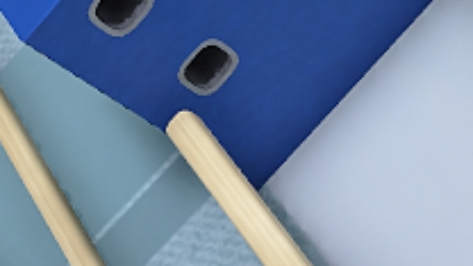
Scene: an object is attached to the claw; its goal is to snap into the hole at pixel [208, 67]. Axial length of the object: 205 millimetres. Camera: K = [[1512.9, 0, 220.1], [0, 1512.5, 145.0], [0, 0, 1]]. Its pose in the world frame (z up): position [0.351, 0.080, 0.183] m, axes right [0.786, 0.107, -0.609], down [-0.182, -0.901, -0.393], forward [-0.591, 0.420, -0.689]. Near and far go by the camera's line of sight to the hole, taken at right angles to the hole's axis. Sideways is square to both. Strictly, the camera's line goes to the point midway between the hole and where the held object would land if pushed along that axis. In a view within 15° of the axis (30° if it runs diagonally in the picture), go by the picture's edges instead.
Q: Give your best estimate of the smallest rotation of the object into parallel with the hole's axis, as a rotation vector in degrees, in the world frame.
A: [0, 0, 1]
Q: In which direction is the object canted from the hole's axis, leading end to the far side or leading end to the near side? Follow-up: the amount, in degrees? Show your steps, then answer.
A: If it were straight, the object would be seen about 44° from end-on
It's seen about 44° from end-on
Its tail end leans 44 - 44 = 0°
So: 0 deg
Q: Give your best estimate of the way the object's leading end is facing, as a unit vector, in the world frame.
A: [-0.65, 0.76, 0.01]
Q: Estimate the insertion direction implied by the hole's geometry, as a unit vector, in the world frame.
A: [-0.66, 0.75, 0.00]
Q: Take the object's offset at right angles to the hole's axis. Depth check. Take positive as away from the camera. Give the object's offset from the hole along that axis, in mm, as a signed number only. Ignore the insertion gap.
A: +3.3
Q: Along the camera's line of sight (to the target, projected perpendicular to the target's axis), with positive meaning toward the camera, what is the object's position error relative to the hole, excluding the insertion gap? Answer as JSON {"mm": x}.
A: {"mm": -3.3}
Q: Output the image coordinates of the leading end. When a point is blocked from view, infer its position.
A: (182, 123)
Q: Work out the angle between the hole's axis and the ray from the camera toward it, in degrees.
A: 43 deg
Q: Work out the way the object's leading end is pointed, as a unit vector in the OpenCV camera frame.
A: [-0.44, -0.57, 0.70]
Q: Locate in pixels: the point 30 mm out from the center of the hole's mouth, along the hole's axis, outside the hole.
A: (300, 177)
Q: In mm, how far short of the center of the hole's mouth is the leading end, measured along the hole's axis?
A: 2.7 mm
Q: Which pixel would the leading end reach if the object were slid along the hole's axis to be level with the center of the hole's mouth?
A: (174, 114)
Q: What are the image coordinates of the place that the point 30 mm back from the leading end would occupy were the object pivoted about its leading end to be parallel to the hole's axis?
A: (271, 239)
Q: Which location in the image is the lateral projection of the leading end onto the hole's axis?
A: (216, 76)
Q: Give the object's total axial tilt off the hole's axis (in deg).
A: 1 deg
